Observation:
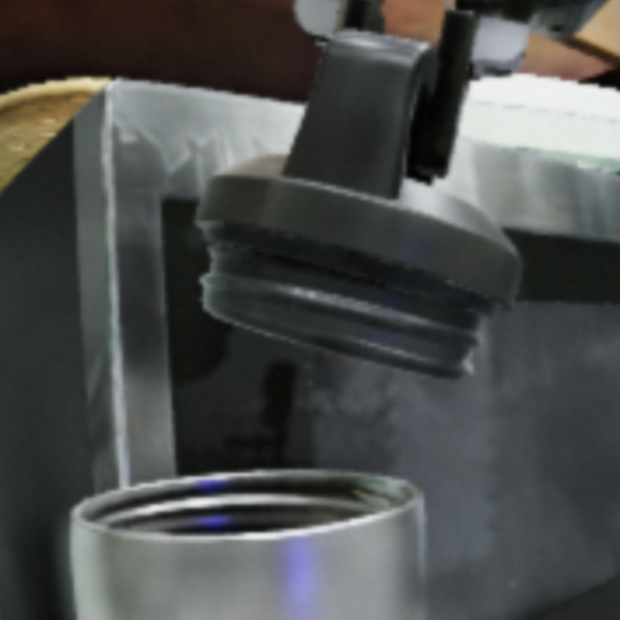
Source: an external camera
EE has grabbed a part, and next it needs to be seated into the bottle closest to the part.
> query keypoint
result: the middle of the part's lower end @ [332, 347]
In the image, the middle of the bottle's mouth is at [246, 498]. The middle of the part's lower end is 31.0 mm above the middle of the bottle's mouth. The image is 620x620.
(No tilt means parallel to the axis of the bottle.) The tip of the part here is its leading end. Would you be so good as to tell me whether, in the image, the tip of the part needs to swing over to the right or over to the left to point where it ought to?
It needs to swing 19° over to the right.
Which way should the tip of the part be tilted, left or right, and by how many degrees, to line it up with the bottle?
Right, 19 degrees
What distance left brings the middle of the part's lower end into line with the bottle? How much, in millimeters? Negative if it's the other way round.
20.6
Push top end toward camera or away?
away
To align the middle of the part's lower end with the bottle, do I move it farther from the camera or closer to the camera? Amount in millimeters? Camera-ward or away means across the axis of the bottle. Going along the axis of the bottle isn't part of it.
Can't tell exactly from this view: somewhere between 21.0 mm closer and 4.0 mm closer. I'd look again from closer, or from another side.
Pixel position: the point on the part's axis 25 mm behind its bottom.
[360, 242]
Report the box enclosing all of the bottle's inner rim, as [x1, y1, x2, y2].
[79, 473, 413, 535]
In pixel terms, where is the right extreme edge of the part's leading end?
[458, 383]
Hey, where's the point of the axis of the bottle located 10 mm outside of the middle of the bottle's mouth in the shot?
[243, 451]
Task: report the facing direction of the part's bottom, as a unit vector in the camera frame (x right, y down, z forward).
[-0.25, 0.96, 0.15]
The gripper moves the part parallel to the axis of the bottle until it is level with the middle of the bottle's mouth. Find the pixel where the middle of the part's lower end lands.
[339, 481]
